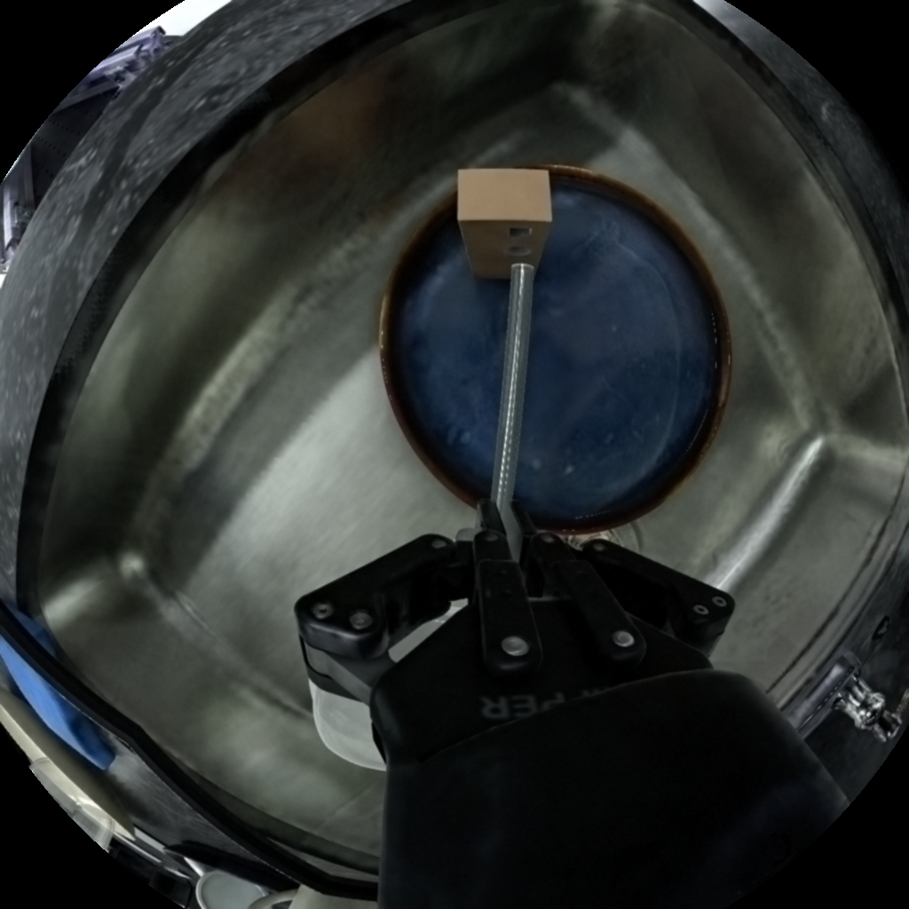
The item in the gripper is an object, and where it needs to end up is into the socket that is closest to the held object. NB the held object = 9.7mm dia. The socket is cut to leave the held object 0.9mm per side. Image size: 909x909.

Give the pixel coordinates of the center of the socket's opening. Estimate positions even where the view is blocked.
(517, 251)
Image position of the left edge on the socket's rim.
(504, 251)
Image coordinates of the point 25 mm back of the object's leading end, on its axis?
(519, 320)
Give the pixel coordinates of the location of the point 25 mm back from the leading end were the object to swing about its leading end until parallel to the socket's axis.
(523, 320)
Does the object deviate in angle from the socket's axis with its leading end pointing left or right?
right
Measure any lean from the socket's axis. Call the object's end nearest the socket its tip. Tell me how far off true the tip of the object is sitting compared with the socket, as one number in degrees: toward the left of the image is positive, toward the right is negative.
-4°
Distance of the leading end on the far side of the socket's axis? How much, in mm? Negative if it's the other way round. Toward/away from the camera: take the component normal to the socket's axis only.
2.3
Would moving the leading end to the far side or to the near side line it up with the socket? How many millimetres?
2.3 mm to the near side
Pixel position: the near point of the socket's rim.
(517, 246)
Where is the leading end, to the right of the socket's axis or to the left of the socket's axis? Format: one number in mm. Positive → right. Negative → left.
2.0
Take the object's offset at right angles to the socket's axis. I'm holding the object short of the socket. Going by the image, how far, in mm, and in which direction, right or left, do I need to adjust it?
2.0 mm, left
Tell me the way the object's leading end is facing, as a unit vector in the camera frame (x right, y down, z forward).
[0.08, -0.98, -0.18]
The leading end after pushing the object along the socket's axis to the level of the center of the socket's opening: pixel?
(522, 253)
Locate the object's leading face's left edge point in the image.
(511, 266)
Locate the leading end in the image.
(522, 267)
